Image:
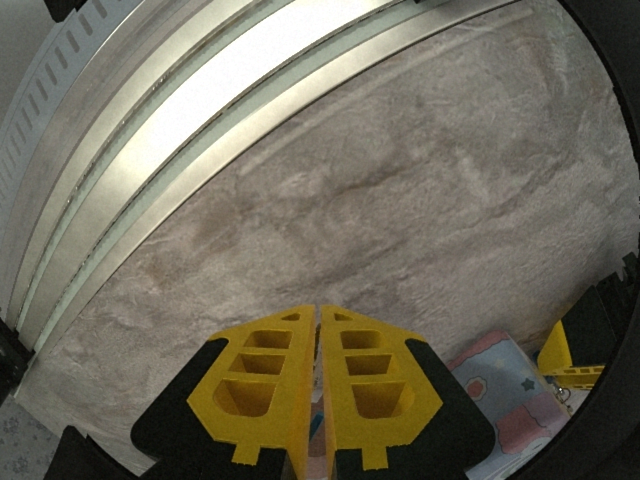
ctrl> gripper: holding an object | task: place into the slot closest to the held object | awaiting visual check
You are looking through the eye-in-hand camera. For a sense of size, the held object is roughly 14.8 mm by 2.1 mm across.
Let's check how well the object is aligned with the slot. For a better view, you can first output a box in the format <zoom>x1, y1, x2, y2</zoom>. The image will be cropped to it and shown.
<zoom>230, 300, 410, 480</zoom>
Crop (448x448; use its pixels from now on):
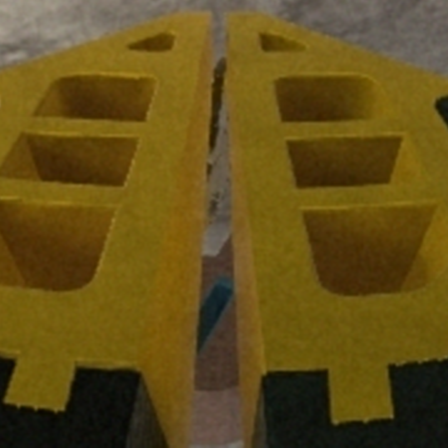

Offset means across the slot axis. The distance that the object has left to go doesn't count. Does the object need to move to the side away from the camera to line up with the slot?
No

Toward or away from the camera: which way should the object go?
Toward the camera

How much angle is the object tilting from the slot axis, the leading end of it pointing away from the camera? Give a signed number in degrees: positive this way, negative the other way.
-14

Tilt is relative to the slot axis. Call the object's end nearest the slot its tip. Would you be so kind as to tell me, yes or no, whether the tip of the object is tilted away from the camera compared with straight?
No

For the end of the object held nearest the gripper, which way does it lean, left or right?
right

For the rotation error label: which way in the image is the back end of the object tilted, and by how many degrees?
Right, 7°

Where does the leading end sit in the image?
[206, 223]

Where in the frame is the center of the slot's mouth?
[205, 319]

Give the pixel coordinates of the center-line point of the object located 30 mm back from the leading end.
[224, 67]

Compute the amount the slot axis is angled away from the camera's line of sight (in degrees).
27°

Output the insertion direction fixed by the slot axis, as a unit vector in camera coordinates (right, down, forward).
[0.00, 0.91, 0.42]

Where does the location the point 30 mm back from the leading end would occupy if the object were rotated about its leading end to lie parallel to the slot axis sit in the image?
[201, 97]

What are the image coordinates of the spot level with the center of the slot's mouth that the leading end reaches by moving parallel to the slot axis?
[208, 294]
